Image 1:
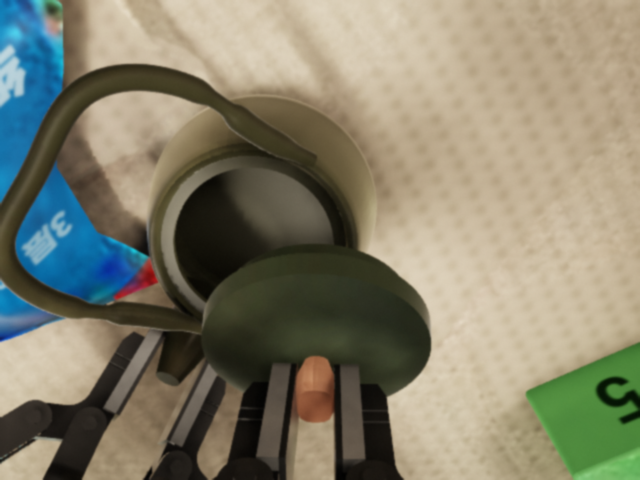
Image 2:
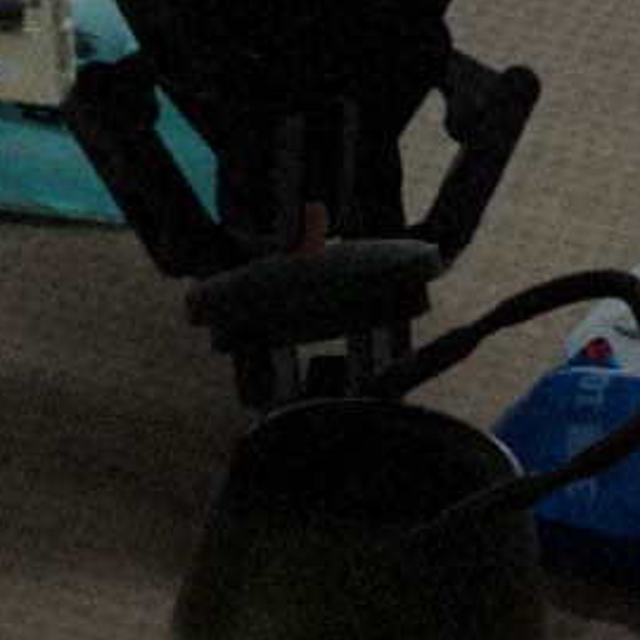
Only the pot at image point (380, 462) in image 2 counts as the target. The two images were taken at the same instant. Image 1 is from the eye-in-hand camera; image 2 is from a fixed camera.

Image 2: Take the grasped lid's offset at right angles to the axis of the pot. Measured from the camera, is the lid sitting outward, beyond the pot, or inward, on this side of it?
Inward

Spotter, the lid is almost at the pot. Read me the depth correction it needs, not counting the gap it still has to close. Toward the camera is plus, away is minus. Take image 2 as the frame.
-15 mm

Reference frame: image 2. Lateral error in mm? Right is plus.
-19 mm

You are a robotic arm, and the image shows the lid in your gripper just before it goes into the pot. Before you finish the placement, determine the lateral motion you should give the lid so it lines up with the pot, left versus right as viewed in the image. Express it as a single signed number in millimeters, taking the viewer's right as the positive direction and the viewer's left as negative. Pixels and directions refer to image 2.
+19 mm

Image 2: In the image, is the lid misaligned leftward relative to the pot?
Yes

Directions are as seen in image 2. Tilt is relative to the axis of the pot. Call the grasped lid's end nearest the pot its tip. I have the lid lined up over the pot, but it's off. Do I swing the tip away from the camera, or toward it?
Away from the camera.

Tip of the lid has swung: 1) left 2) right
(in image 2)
2
